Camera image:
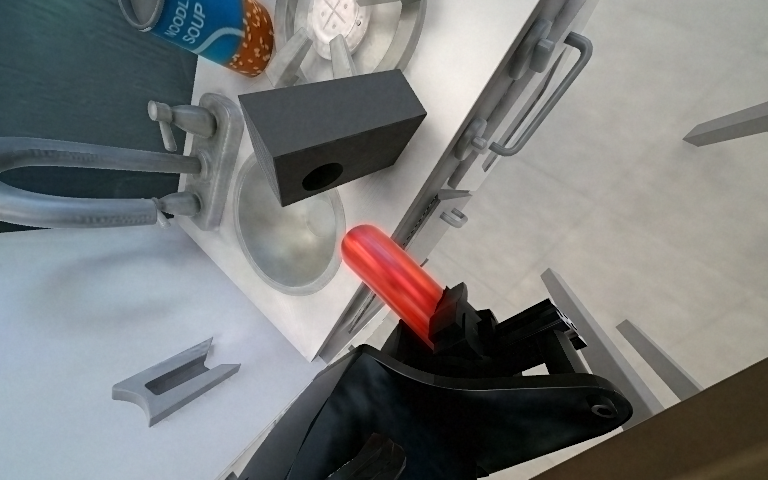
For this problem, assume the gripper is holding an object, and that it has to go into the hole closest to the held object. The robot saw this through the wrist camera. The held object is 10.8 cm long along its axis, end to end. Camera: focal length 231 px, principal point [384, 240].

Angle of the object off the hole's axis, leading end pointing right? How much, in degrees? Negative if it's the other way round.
-15

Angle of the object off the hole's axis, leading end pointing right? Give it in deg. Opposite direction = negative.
-15

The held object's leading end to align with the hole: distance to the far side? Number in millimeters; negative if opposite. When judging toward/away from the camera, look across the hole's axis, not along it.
12

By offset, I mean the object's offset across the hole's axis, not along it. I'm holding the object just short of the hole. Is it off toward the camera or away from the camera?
It's off toward the camera.

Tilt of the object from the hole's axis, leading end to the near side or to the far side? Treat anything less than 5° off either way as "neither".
neither
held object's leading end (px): [348, 232]
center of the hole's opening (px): [323, 177]
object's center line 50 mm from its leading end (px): [416, 299]
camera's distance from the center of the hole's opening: 14.6 cm
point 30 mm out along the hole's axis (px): [348, 221]
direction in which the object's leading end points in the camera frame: [-0.71, -0.70, 0.03]
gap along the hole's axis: 38 mm
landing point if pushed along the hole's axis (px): [313, 171]
